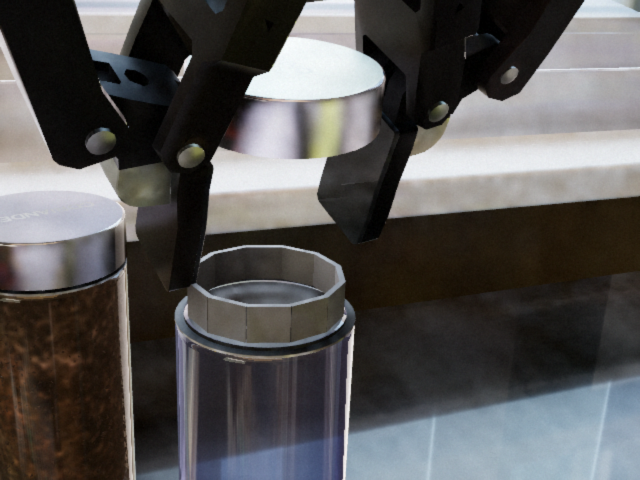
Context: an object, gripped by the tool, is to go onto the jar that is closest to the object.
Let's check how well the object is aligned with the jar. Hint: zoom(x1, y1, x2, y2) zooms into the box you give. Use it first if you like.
zoom(70, 50, 460, 440)
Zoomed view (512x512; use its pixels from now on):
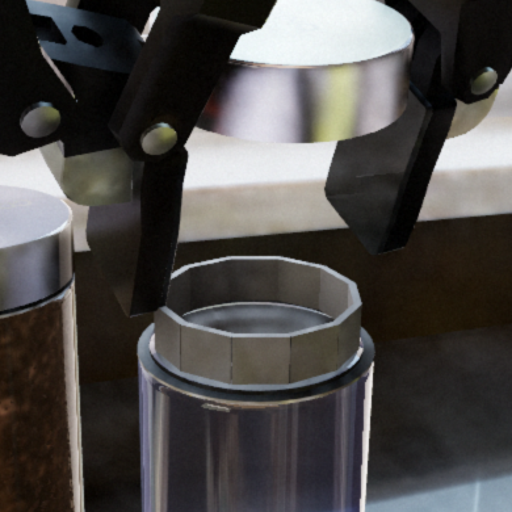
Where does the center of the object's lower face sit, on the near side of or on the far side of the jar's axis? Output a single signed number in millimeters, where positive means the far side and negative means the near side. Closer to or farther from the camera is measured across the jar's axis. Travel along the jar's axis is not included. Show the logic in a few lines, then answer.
Leading end at x=279, y=90, jar at x=258, y=293
Gap along the axis ≈ 36.8 mm
Pushed straight on, it lands at x=274, y=290
Its miss has a component of 2.7 px to the far side
Scale that way ≈ 2.18 px/mm
Offset = 2.7 / 2.18 = 1.2 mm
Final answer: 1.2
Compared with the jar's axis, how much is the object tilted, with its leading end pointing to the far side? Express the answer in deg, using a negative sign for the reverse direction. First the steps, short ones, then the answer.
If it were straight, the object would be seen about 77° from end-on
It's seen about 68° from end-on
Its top leans 77 - 68 = 9° to the near side, so its leading end points to the far side
Final answer: 9
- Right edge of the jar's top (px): x=361, y=295
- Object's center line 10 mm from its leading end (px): x=282, y=33
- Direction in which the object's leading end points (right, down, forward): [-0.07, 0.87, 0.49]
